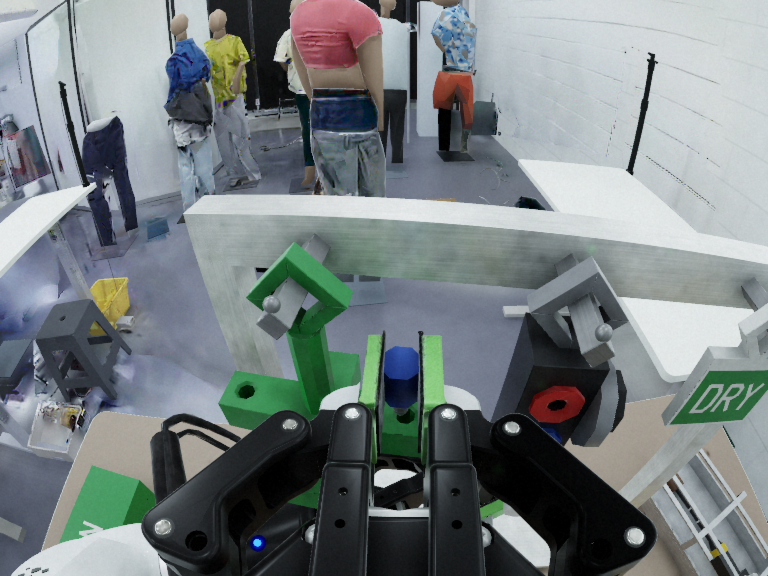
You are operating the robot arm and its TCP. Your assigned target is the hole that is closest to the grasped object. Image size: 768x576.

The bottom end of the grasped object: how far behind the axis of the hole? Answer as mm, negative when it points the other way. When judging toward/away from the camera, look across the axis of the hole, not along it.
-6.7

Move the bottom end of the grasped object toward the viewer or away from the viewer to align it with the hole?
Away

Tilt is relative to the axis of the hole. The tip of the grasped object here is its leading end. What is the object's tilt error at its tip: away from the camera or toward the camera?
The tip is off by 4.7° away from the camera.

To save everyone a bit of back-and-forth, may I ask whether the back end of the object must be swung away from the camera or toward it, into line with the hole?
Away

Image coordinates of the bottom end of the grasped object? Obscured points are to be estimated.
(400, 412)

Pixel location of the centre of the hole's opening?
(405, 414)

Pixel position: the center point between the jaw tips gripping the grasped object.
(400, 359)

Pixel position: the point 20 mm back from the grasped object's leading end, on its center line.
(400, 388)

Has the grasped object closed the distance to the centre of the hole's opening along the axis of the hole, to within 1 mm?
No

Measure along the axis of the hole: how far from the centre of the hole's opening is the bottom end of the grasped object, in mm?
11.2 mm

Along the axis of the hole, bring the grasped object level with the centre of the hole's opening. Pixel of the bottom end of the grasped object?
(400, 425)

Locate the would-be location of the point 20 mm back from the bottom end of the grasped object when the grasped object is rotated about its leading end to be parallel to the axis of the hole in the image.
(401, 385)
